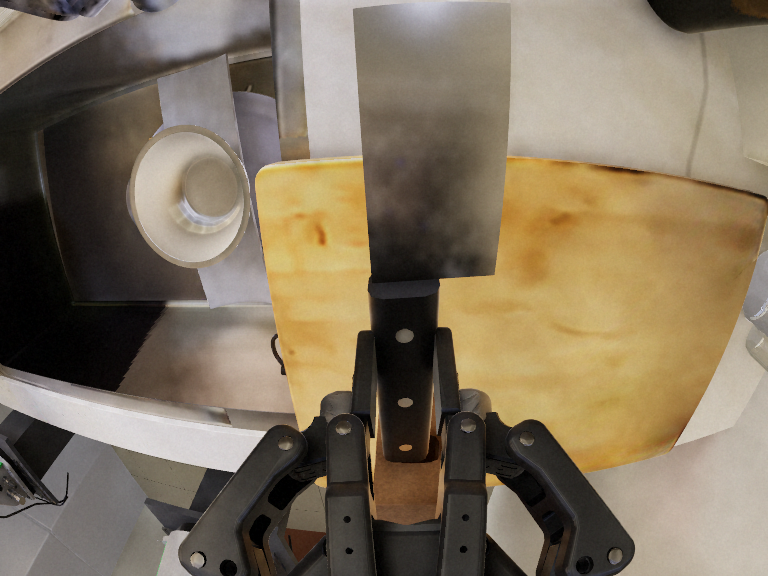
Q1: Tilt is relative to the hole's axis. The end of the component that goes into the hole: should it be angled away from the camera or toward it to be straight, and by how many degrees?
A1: Toward the camera, 9°

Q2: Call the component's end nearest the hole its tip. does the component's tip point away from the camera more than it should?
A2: yes

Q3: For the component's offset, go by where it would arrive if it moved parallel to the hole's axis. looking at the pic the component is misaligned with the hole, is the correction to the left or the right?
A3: to the right

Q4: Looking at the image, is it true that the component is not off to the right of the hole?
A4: Yes
